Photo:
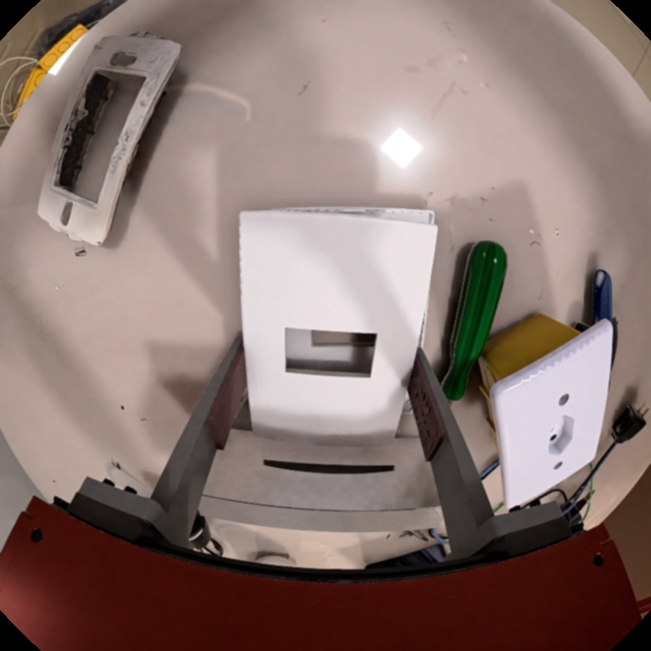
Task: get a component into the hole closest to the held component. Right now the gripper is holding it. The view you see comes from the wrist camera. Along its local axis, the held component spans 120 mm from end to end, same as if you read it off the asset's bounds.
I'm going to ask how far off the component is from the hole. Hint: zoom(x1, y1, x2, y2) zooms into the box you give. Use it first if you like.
zoom(170, 130, 560, 520)
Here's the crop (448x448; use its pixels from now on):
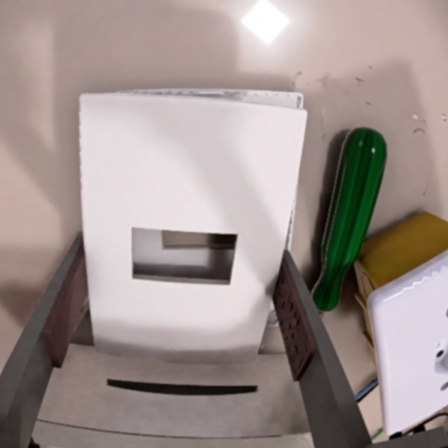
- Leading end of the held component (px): (175, 359)
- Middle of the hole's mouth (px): (182, 389)
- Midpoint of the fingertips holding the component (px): (181, 264)
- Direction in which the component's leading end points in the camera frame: [-0.06, 0.91, 0.41]
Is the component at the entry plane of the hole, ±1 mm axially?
No
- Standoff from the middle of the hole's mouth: 20.5 mm
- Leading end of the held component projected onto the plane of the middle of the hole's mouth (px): (173, 386)
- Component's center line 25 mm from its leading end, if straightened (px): (176, 320)
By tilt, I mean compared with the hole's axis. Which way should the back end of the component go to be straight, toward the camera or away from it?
Away from the camera, by 3°.
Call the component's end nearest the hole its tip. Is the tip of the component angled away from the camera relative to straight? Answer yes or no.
yes
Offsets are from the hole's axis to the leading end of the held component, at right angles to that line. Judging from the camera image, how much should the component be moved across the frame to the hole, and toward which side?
4.6 mm toward the right
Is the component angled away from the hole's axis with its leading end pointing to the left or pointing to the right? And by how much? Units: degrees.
1° left
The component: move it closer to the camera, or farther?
Closer
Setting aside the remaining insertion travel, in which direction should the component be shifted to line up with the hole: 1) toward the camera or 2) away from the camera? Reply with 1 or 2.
1
